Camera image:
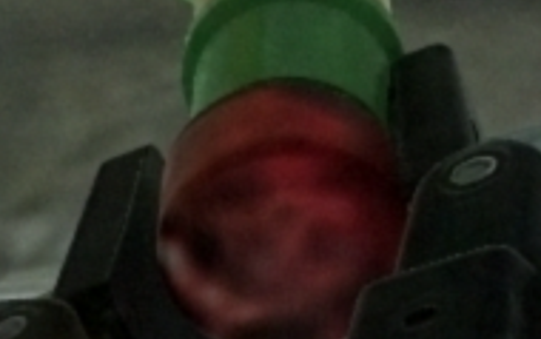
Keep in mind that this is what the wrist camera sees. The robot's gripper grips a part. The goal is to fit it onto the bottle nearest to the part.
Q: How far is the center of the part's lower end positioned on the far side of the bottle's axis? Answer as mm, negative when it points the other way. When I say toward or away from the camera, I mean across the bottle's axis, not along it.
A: +2
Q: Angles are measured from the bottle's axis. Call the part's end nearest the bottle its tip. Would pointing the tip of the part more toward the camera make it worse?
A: No
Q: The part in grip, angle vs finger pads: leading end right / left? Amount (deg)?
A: Left, 2°
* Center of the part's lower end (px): (281,188)
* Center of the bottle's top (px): (291,168)
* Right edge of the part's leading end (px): (401,189)
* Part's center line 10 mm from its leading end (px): (287,241)
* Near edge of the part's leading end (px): (286,80)
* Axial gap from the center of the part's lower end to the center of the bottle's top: 1 mm
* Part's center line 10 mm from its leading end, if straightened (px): (278,245)
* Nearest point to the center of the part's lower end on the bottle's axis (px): (291,174)
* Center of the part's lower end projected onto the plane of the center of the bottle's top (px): (282,182)
